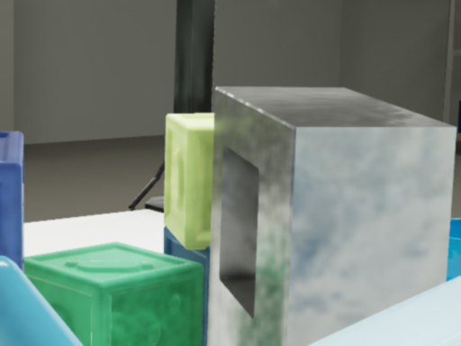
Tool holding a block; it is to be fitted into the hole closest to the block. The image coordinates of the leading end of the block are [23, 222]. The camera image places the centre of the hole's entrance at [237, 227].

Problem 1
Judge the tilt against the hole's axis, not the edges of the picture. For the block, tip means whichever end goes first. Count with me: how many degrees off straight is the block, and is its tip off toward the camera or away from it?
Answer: 5 degrees, toward the camera.
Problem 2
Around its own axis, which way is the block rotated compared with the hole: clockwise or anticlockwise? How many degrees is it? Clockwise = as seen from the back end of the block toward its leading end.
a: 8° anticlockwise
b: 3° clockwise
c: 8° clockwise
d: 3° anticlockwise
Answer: b
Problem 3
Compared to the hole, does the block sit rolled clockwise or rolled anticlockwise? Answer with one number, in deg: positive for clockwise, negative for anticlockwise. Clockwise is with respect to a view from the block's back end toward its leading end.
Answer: 3
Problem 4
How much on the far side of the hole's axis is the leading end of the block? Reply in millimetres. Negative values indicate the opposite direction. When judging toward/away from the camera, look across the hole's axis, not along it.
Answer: -21.9
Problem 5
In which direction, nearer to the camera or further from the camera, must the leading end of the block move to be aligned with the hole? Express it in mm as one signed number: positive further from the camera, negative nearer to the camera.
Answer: 21.9
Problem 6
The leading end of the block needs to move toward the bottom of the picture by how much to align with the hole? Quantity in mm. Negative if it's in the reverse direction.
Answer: 3.3
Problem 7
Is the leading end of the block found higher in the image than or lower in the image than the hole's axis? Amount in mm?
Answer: higher, 3.3 mm
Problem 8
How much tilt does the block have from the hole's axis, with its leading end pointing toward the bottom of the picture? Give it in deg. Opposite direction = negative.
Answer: 1
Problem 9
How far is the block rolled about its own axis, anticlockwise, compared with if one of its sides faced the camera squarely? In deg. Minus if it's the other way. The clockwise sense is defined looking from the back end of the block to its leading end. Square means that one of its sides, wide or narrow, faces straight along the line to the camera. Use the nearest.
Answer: -16
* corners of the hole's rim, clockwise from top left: [223, 144], [259, 169], [253, 320], [218, 279]
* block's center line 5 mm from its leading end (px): [8, 222]
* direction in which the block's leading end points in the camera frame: [0.99, 0.00, 0.16]
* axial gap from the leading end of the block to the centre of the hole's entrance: 80.7 mm
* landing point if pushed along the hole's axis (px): [252, 218]
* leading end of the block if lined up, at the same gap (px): [19, 232]
